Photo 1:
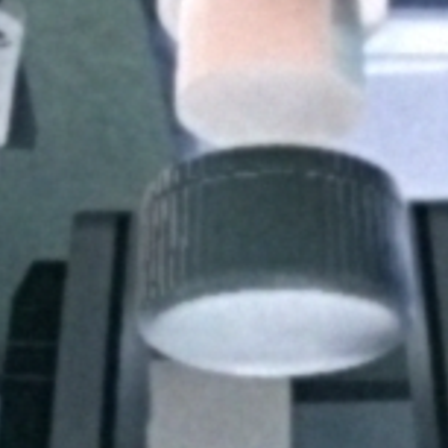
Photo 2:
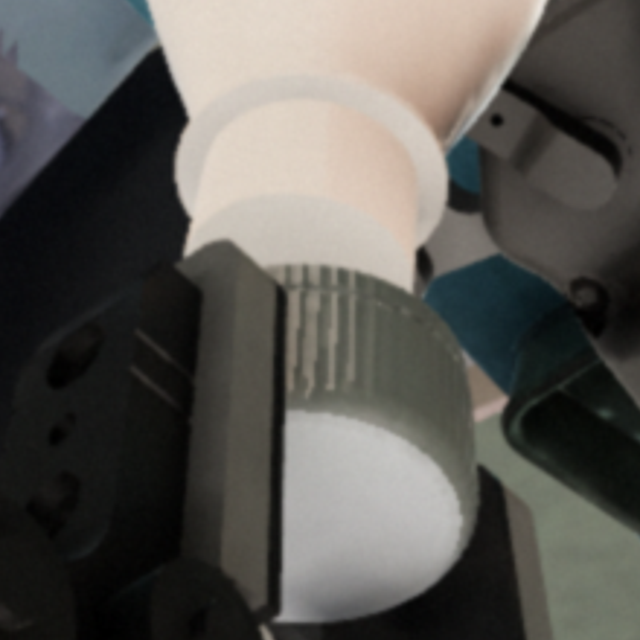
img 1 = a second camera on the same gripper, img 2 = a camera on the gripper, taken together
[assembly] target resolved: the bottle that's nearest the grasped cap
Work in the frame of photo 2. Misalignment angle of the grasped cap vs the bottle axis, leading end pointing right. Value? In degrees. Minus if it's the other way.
-3
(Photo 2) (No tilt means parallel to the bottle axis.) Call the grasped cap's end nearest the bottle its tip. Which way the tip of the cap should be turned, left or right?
It should be turned to the right.
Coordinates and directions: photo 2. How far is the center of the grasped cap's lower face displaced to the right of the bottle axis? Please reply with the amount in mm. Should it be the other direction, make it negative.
+2.4
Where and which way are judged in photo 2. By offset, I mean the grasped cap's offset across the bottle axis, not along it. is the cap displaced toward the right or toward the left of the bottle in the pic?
toward the right
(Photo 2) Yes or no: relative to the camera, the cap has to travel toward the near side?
No
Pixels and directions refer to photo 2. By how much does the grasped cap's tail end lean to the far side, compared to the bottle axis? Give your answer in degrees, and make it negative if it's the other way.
-1
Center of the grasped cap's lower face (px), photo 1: [274, 206]
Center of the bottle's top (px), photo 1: [271, 111]
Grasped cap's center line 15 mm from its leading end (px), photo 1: [276, 320]
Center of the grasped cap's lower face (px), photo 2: [307, 378]
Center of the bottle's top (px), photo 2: [297, 280]
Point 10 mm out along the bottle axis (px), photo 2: [287, 350]
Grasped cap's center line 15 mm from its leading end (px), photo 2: [299, 503]
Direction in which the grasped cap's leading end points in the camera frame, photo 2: [0.01, -0.54, 0.84]
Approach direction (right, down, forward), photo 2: [0.06, -0.56, 0.83]
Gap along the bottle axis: 14.8 mm
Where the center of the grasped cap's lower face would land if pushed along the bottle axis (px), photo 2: [321, 272]
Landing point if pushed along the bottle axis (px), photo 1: [274, 101]
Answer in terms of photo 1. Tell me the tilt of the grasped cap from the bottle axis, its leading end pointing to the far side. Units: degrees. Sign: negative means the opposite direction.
+3
